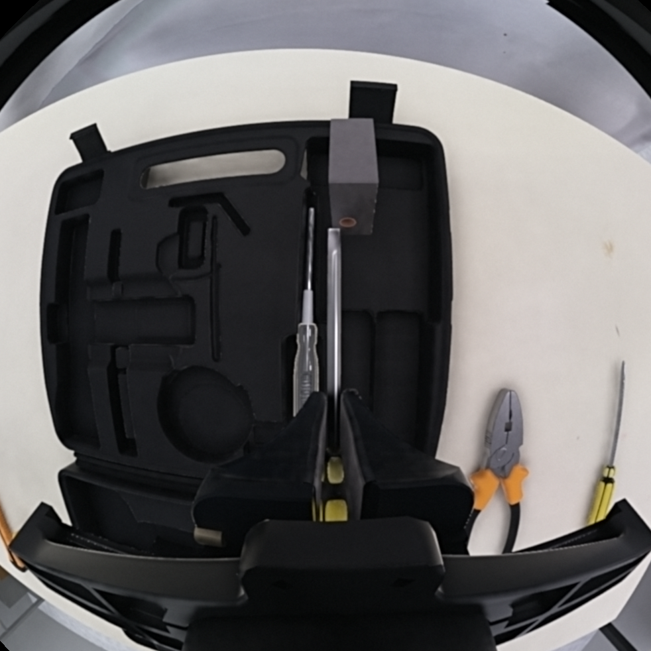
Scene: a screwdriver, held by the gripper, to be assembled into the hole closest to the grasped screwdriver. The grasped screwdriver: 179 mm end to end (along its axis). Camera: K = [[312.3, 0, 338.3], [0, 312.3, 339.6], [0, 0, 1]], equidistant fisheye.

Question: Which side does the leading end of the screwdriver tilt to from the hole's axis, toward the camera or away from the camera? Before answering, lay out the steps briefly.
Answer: If it were straight, the screwdriver would be seen about 58° from end-on
It's seen about 68° from end-on
Its tail end leans 68 - 58 = 10° away from the camera, so its leading end points toward the camera
Answer: toward
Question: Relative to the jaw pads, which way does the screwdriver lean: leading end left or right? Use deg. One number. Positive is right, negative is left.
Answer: 0
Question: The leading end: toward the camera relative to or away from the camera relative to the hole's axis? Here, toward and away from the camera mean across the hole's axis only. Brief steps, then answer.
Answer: Leading end at (334, 229), hole at (347, 222)
Gap along the axis ≈ 0.5 mm
Pushed straight in, it lands at (334, 228)
Its miss has a component of 6.0 px away from the camera
Scale that way ≈ 1.31 px/mm
Offset = 6.0 / 1.31 = 4.6 mm
Answer: away
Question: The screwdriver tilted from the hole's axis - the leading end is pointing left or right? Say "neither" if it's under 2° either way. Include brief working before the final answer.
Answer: Leading end at (334, 229)
50 mm back along its center line: (333, 352)
If it were straight, that would be at (332, 350)
The difference has a component of 0.5 px right
At about 2.67 px/mm, that's 0.5 / 2.67 = 0.2 mm
Its tail end leans asin(0.2 / 50) = 0° that way
Answer: neither
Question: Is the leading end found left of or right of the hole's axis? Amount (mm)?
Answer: left, 5.4 mm
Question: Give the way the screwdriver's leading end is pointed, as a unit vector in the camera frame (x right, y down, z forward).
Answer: [0.00, -1.00, 0.03]
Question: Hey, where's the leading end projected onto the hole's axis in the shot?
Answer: (347, 223)
